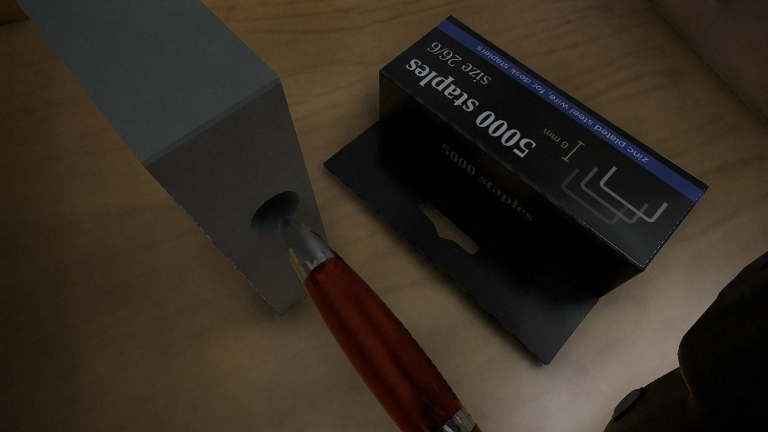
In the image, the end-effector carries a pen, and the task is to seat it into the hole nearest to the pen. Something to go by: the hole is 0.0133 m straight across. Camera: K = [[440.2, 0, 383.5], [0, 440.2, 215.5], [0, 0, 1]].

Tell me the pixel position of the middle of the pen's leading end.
(284, 220)
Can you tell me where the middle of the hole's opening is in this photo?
(275, 213)
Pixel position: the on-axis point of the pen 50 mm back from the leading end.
(429, 412)
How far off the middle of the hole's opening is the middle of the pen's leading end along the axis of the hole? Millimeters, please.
2.7 mm
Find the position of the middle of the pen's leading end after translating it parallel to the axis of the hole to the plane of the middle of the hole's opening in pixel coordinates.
(277, 212)
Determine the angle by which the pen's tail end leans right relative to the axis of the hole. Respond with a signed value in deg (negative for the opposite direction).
-4
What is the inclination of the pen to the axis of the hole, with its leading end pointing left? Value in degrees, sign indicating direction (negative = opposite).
-4
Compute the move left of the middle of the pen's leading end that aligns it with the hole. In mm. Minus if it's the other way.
0.4
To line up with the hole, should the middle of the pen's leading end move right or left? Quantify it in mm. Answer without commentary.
left, 0.4 mm
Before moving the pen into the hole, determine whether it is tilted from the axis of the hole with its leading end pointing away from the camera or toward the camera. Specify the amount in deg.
toward, 1°
